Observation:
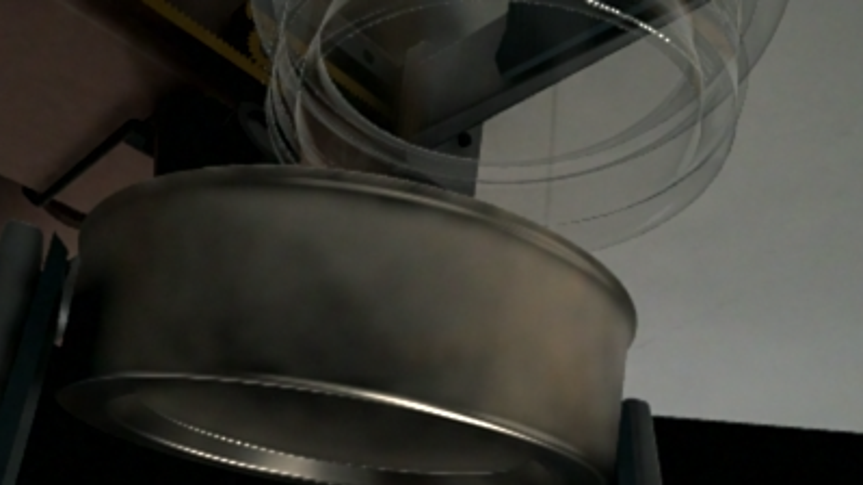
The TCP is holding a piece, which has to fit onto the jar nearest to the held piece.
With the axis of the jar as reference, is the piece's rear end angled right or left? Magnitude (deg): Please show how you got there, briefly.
Leading end at [353, 312]
20 mm back along its center line: [329, 453]
If it were straight, that would be at [330, 452]
The difference has a component of 1.0 px left
At about 7.57 px/mm, that's 1.0 / 7.57 = 0.1 mm
Its rear end leans asin(0.1 / 20) = 0° that way
Answer: 0 degrees
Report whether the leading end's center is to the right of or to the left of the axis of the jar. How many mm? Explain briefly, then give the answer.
Leading end at [353, 312], jar at [484, 162]
Gap along the axis ≈ 21.5 mm
Pushed straight on, it lands at [375, 177]
Its miss has a component of 106.7 px left
Scale that way ≈ 7.07 px/mm
Offset = 106.7 / 7.07 = 15.1 mm
Answer: 15.1 mm left
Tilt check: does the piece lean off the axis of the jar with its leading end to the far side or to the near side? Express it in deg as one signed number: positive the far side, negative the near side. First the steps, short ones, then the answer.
Leading end at [353, 312]
20 mm back along its center line: [329, 453]
If it were straight, that would be at [330, 452]
The difference has a component of 0.6 px to the far side
At about 1.55 px/mm, that's 0.6 / 1.55 = 0.4 mm
Its rear end leans asin(0.4 / 20) = 1° that way, so its leading end points to the near side
Answer: -1
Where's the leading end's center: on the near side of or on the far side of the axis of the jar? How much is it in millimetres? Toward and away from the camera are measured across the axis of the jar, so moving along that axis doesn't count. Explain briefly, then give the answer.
Leading end at [353, 312], jar at [484, 162]
Gap along the axis ≈ 21.5 mm
Pushed straight on, it lands at [375, 177]
Its miss has a component of 27.1 px to the far side
Scale that way ≈ 4.04 px/mm
Offset = 27.1 / 4.04 = 6.7 mm
Answer: 6.7 mm to the far side
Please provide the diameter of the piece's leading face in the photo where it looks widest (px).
564
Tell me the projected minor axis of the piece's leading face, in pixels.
213
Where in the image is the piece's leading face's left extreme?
[98, 277]
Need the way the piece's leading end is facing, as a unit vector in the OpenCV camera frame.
[0.16, -0.95, 0.25]
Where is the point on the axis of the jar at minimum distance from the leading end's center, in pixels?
[468, 307]
